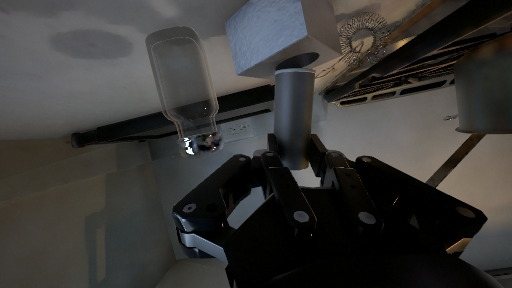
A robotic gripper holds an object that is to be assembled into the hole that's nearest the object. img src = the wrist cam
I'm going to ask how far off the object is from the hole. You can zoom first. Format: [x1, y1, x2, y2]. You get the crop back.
[230, 20, 390, 180]
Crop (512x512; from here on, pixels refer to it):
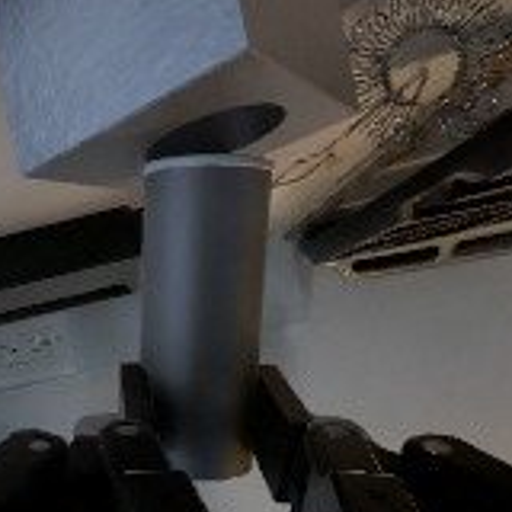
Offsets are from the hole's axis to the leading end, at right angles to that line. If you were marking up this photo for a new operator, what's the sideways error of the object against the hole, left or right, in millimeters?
Left, 3 mm
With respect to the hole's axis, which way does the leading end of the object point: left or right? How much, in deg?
15° right
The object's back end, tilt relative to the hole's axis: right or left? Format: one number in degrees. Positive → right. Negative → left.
-15
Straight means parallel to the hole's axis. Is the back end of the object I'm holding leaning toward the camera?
No.
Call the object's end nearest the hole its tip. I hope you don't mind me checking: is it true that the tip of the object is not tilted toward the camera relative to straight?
No
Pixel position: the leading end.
(207, 165)
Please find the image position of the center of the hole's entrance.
(213, 138)
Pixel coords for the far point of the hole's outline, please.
(217, 157)
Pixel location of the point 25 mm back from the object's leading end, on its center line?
(202, 265)
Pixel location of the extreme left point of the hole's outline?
(146, 160)
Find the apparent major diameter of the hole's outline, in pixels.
148
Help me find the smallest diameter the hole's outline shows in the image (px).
43
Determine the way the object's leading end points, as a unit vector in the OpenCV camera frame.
[0.01, -0.98, -0.21]
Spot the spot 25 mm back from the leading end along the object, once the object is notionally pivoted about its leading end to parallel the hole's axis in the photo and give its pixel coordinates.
(228, 261)
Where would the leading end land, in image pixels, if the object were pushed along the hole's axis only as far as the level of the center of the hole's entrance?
(202, 141)
